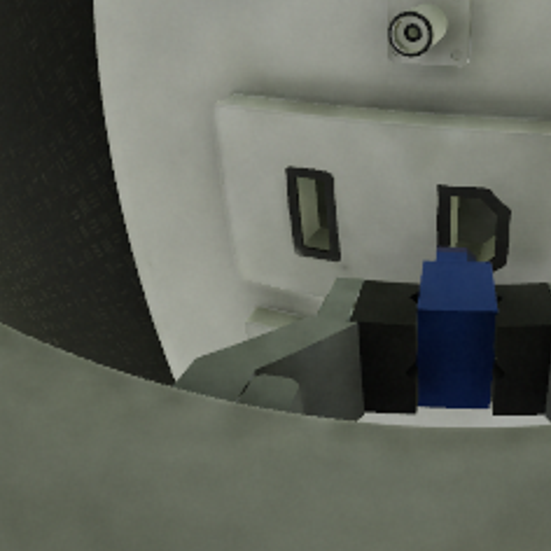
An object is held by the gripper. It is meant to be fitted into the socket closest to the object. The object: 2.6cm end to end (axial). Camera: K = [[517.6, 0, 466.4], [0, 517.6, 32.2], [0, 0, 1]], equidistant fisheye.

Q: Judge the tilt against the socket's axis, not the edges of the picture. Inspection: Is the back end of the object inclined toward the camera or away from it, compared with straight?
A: The back end is inclined 7° toward the camera.

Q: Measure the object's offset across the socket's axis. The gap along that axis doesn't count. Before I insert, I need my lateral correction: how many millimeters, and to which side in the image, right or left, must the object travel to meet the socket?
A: 1 mm, right

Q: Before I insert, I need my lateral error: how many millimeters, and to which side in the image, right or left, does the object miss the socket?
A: 1 mm, left

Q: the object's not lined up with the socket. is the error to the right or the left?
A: to the left

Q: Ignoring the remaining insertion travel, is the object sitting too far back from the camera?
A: Yes.

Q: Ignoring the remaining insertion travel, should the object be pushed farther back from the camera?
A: No.

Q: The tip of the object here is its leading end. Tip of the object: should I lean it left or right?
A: Right.

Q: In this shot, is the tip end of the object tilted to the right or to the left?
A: It's tilted to the left.

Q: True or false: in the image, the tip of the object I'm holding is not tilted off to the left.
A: False
